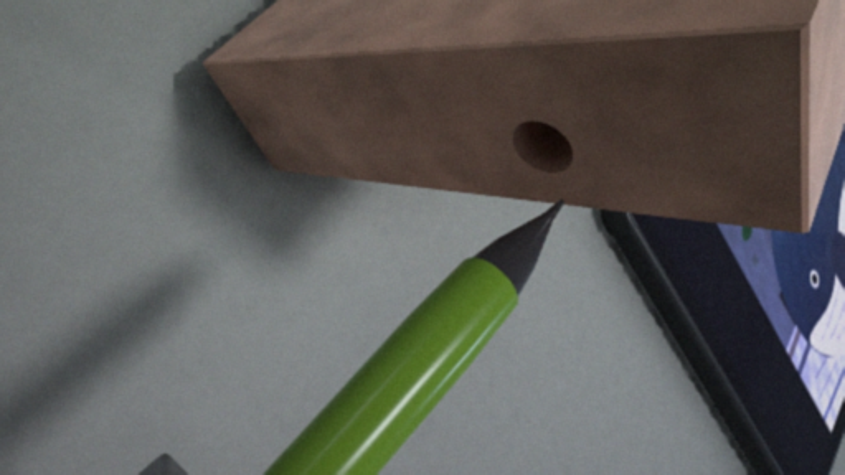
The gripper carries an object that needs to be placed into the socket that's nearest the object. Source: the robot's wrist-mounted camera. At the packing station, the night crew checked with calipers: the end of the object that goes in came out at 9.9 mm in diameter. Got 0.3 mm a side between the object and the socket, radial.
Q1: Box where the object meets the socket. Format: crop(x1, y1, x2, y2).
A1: crop(370, 10, 770, 410)
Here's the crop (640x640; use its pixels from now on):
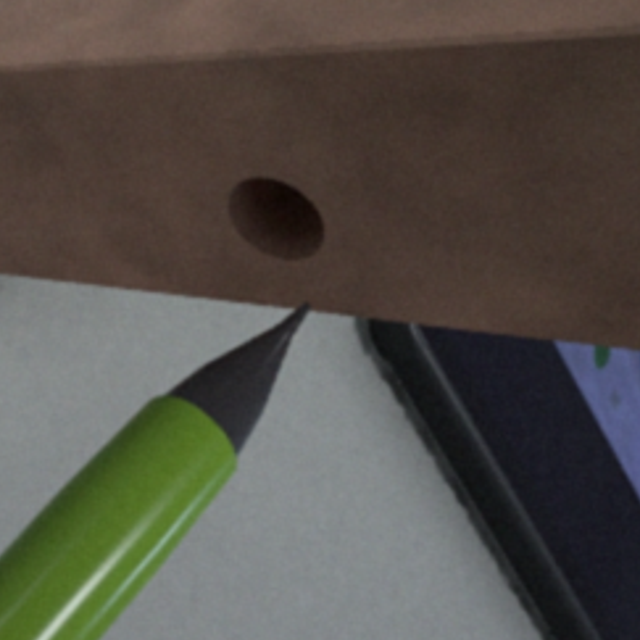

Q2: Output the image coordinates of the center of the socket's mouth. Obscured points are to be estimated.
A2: (275,220)

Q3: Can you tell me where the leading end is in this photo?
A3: (307,305)

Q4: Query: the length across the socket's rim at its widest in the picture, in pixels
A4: 105 px

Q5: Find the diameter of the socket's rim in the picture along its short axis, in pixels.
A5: 71 px

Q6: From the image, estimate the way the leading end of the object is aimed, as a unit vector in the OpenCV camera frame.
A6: [0.63, -0.62, 0.48]

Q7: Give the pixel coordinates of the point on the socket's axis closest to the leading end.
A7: (236,276)

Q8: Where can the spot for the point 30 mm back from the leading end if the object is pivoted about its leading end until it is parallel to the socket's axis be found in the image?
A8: (148,562)

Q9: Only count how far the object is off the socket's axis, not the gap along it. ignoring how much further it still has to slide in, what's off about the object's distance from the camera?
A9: it's too close

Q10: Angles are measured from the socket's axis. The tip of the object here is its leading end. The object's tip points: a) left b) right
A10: b

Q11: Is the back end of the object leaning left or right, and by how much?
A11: Left, 8°
